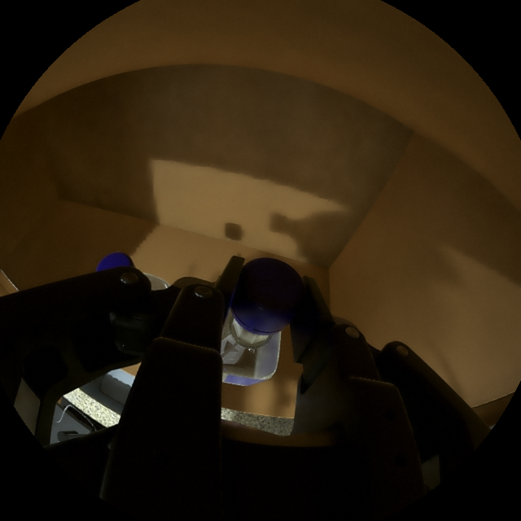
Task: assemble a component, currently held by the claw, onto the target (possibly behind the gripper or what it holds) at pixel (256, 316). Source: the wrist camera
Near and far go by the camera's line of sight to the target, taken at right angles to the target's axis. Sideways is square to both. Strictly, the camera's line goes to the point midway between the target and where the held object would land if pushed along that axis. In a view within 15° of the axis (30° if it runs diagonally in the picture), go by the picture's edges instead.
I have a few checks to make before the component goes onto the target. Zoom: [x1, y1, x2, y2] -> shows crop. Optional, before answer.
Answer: [180, 280, 300, 400]
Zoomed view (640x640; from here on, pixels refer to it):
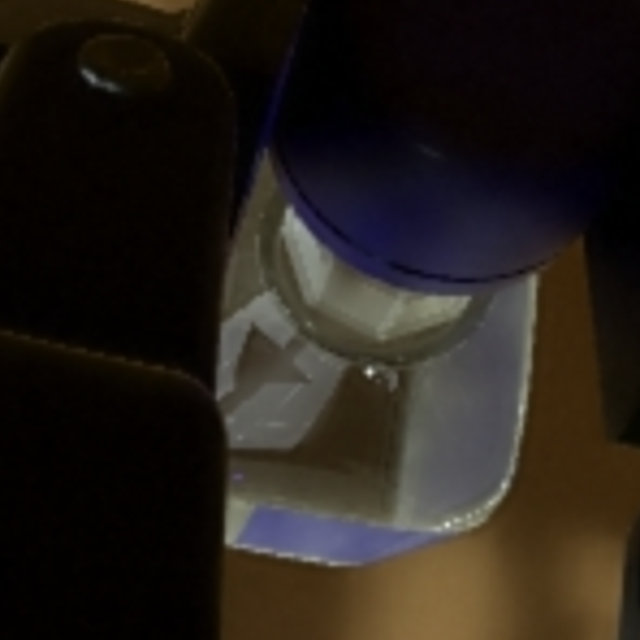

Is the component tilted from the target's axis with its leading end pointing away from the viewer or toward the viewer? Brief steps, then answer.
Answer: If it were straight, the component would be seen about 29° from end-on
It's seen about 34° from end-on
Its top leans 34 - 29 = 5° away from the viewer, so its leading end points toward the viewer
Answer: toward

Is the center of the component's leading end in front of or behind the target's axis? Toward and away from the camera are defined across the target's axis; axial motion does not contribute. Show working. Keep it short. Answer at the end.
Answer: Leading end at [435, 137], target at [408, 194]
Gap along the axis ≈ 24.8 mm
Pushed straight on, it lands at [387, 234]
Its miss has a component of 45.5 px toward the viewer
Scale that way ≈ 8.16 px/mm
Offset = 45.5 / 8.16 = 5.6 mm
Answer: in front

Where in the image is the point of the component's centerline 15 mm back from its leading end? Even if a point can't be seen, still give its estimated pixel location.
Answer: [485, 42]

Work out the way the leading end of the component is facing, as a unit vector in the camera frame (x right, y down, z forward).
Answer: [-0.26, 0.67, 0.70]
